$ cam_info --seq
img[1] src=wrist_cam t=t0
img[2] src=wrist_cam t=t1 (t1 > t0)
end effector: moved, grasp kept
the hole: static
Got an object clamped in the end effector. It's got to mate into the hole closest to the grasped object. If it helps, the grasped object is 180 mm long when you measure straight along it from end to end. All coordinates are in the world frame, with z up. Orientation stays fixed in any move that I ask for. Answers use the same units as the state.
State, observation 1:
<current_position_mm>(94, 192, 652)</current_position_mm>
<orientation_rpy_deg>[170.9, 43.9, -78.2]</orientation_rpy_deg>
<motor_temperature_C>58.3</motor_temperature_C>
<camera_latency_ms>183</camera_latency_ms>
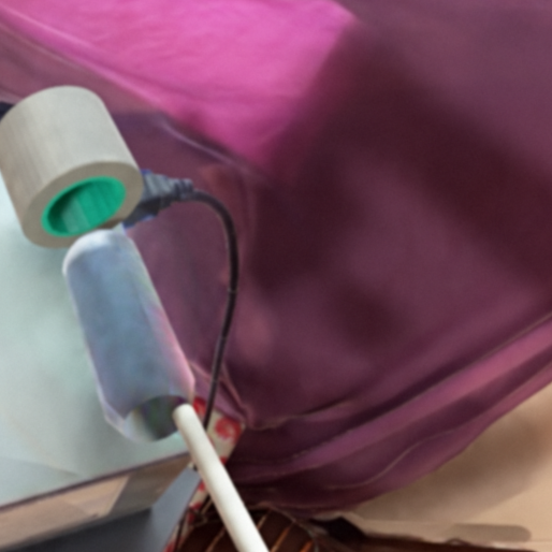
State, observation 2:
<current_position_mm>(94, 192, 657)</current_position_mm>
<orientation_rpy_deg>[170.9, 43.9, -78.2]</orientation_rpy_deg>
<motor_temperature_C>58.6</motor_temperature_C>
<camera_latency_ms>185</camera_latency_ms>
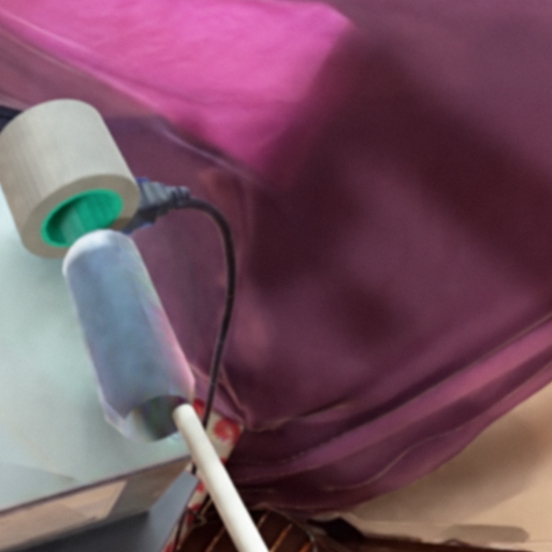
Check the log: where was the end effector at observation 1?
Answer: (94, 192, 652)
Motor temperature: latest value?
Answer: 58.6 C
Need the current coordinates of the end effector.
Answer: (94, 192, 657)
